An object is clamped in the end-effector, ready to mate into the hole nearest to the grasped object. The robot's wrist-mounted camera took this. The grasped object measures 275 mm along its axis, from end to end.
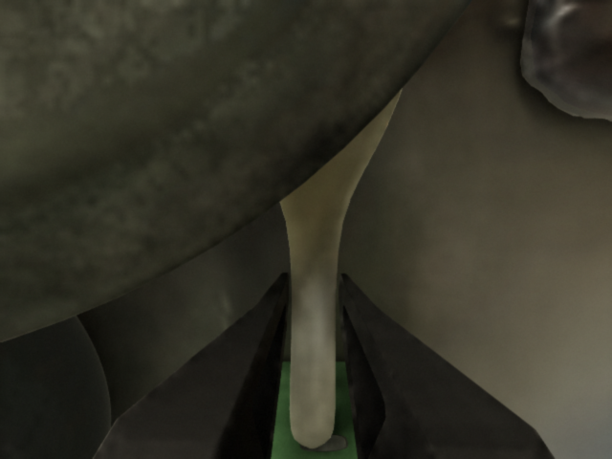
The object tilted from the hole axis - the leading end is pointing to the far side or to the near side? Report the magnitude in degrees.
Far side, 6°
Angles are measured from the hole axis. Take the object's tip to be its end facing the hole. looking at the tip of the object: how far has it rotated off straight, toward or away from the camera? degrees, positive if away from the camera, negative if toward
+6°
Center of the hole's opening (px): (323, 442)
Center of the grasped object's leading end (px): (312, 440)
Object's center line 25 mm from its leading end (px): (312, 408)
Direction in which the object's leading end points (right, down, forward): [0.00, 0.97, 0.24]
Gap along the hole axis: 1.2 mm
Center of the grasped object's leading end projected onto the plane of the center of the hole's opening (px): (312, 442)
